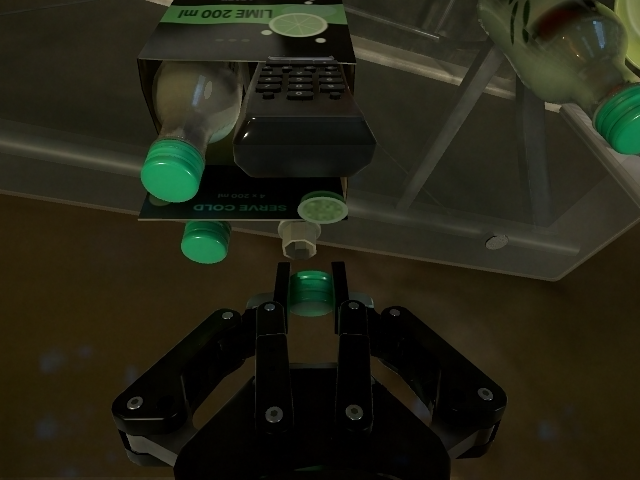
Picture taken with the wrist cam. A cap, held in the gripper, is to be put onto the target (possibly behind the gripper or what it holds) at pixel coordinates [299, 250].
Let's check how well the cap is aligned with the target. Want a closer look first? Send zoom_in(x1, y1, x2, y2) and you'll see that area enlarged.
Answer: zoom_in(250, 230, 360, 340)
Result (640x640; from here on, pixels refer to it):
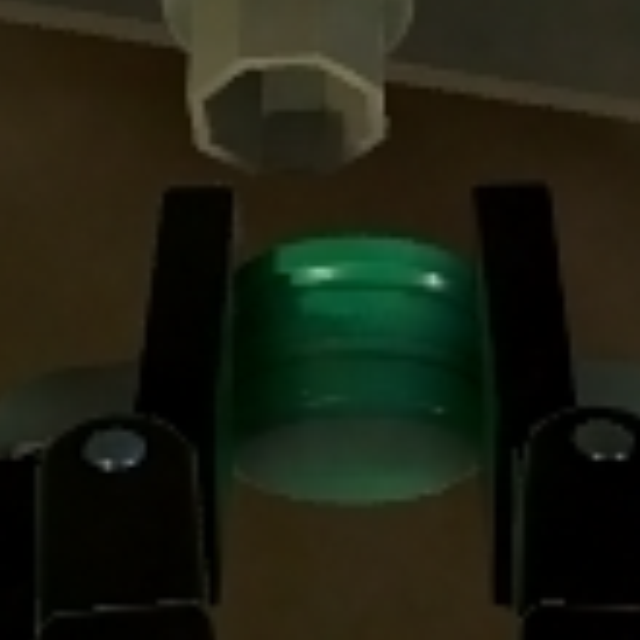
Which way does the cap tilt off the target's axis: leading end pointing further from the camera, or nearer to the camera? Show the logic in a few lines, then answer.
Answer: If it were straight, the cap would be seen about 56° from end-on
It's seen about 65° from end-on
Its tail end leans 65 - 56 = 9° further from the camera, so its leading end points nearer to the camera
So: nearer
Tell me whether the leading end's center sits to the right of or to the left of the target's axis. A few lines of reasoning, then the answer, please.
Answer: Leading end at [354, 294], target at [288, 118]
Gap along the axis ≈ 18.6 mm
Pushed straight on, it lands at [351, 139]
Its miss has a component of 63.2 px to the right
Scale that way ≈ 10.01 px/mm
Offset = 63.2 / 10.01 = 6.3 mm
So: right
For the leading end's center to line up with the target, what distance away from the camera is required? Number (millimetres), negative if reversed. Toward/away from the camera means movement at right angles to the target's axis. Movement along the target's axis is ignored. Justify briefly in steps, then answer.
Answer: Leading end at [354, 294], target at [288, 118]
Gap along the axis ≈ 18.6 mm
Pushed straight on, it lands at [351, 139]
Its miss has a component of 22.2 px further from the camera
Scale that way ≈ 6.15 px/mm
Offset = 22.2 / 6.15 = 3.6 mm
So: -3.6
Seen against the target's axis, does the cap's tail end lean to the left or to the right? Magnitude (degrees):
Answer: 0°
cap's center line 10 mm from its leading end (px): [355, 392]
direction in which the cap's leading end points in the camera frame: [-0.02, -0.85, 0.52]
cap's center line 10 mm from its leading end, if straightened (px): [356, 385]
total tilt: 8°
